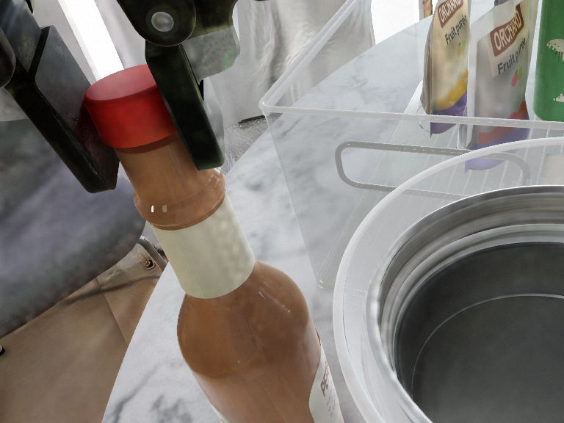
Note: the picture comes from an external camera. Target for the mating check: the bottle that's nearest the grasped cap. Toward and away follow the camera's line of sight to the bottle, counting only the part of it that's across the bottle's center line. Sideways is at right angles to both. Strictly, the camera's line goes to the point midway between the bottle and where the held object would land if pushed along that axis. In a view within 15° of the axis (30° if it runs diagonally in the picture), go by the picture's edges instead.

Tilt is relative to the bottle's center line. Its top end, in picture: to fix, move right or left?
left

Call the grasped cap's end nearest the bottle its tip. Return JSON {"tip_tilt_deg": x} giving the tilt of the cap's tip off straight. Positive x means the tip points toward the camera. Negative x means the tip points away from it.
{"tip_tilt_deg": 5}

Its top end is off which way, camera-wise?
Away from the camera.

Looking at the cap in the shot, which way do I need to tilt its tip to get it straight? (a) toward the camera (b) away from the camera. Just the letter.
b

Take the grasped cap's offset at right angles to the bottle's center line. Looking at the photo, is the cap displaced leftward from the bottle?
Yes
